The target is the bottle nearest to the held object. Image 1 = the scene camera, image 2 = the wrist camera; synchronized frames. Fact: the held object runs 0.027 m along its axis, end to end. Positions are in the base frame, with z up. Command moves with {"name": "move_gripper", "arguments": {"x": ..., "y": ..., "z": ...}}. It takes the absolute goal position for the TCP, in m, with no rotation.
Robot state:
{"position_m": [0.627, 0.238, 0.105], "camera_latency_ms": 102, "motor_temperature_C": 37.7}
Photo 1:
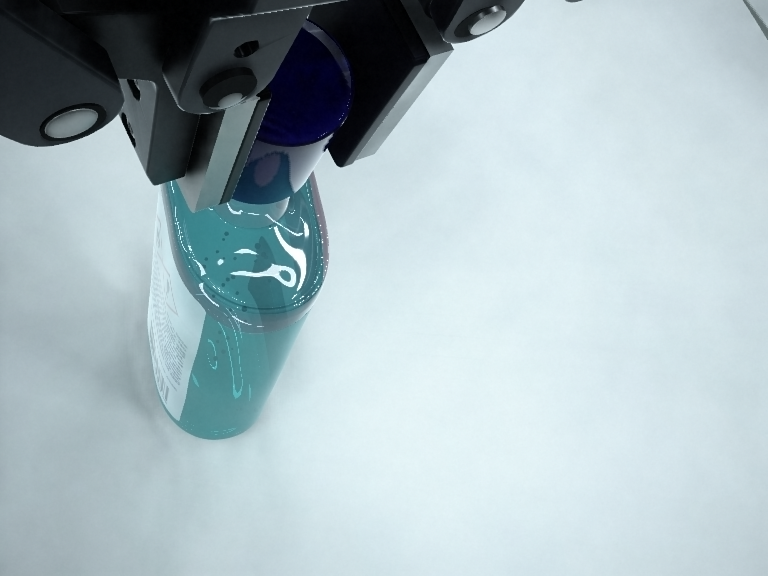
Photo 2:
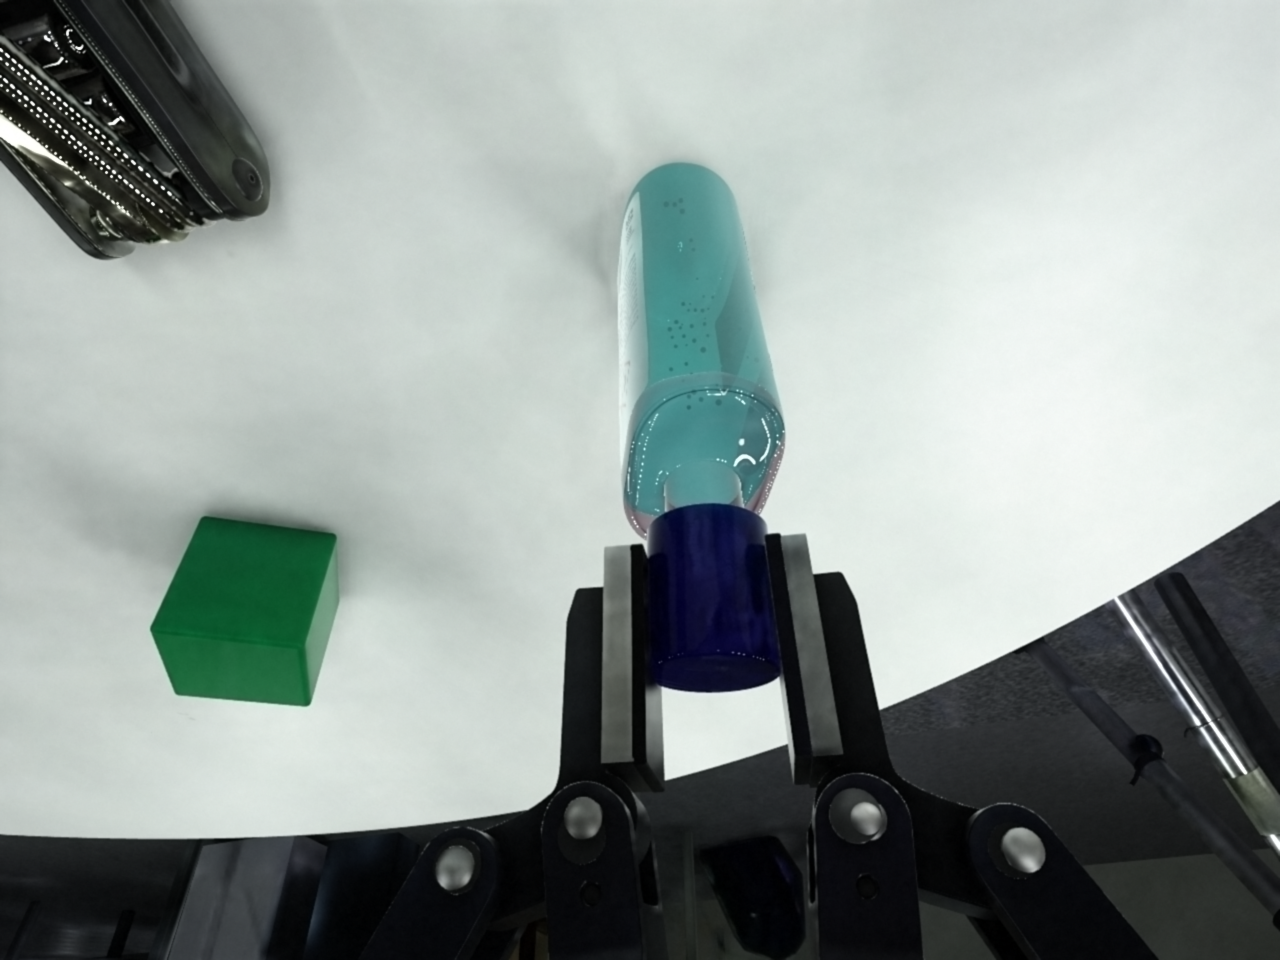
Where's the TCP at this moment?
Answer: [0.627, 0.238, 0.105]
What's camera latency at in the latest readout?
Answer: 102 ms
